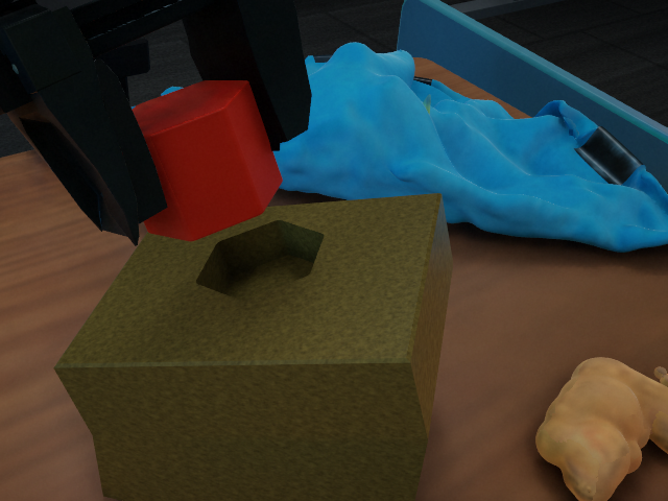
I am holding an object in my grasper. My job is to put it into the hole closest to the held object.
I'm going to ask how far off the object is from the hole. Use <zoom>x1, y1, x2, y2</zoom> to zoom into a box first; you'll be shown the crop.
<zoom>110, 20, 430, 340</zoom>
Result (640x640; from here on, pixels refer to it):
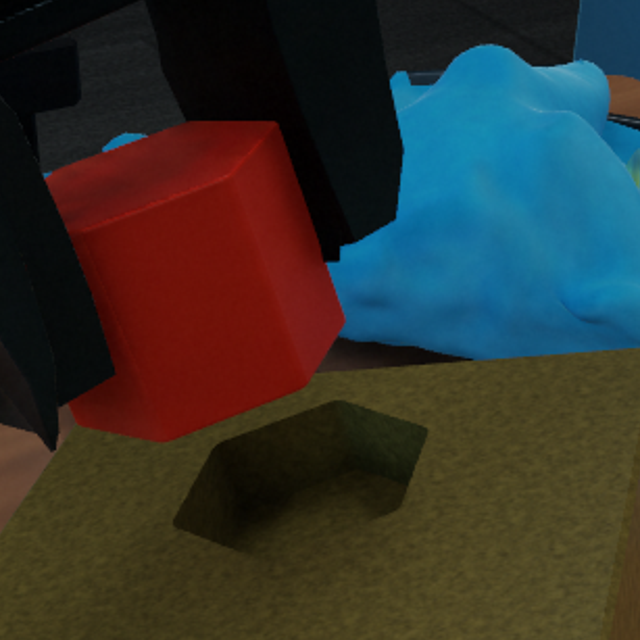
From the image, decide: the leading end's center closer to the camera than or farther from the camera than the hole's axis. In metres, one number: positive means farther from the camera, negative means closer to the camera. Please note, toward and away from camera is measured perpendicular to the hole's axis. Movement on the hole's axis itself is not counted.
-0.004
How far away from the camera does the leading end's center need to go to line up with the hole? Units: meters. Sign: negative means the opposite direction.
0.004
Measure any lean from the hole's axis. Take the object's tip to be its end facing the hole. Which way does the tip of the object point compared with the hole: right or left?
Right
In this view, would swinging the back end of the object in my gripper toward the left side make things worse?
Yes
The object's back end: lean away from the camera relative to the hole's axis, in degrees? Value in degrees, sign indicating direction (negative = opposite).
6
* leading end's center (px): (213, 373)
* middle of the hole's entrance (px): (301, 475)
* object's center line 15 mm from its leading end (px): (169, 262)
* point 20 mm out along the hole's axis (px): (258, 347)
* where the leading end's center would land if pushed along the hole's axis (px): (261, 506)
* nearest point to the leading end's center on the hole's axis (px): (256, 344)
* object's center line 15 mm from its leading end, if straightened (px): (175, 266)
